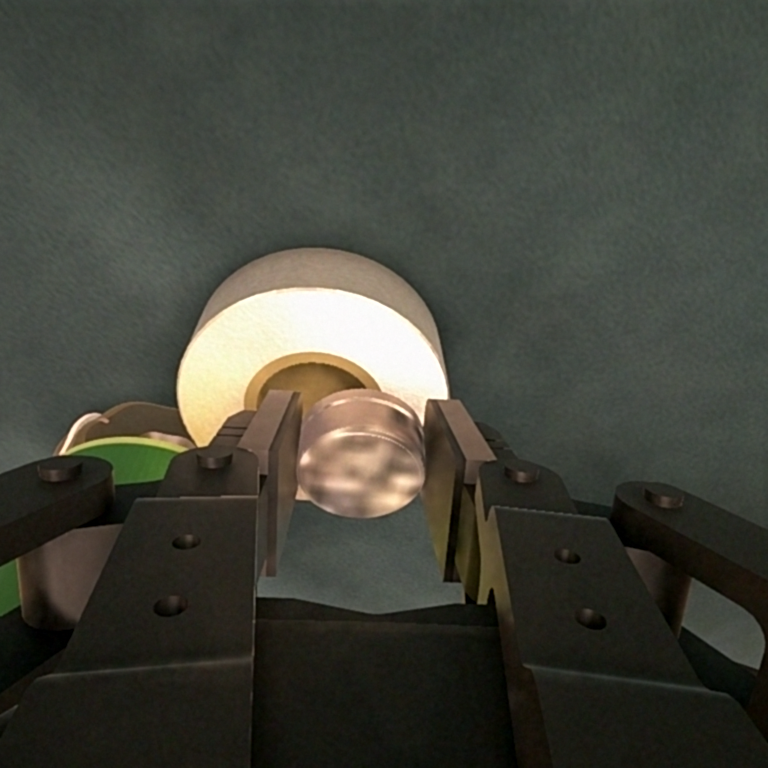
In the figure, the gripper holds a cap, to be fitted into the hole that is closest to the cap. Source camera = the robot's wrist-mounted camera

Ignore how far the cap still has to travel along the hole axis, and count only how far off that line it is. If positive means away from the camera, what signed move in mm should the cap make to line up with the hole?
+4 mm
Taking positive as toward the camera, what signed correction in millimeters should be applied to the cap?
-4 mm
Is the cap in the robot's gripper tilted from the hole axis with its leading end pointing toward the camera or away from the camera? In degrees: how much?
0°
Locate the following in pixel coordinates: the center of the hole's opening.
[315, 410]
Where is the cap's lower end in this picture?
[361, 437]
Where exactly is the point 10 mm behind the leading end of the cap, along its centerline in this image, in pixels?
[361, 469]
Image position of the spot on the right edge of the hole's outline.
[373, 413]
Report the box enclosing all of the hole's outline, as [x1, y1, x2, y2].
[256, 362, 373, 452]
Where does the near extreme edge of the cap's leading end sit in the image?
[365, 388]
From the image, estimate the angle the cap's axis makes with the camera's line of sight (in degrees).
42°
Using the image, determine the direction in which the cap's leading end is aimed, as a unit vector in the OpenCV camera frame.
[-0.02, -0.60, 0.80]
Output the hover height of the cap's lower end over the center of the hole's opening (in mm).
14 mm
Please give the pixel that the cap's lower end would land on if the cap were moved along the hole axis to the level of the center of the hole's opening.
[361, 399]
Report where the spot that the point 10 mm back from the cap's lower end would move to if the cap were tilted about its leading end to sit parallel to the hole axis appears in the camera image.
[361, 469]
